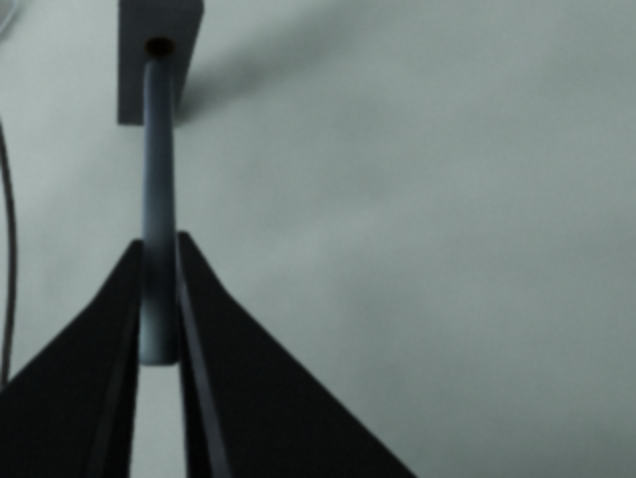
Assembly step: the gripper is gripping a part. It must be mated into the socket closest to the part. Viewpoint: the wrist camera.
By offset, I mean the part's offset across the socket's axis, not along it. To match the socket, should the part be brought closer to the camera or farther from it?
Closer

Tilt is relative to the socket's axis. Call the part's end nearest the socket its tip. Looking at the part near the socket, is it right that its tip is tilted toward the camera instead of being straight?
No

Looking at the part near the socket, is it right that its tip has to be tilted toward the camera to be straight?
Yes
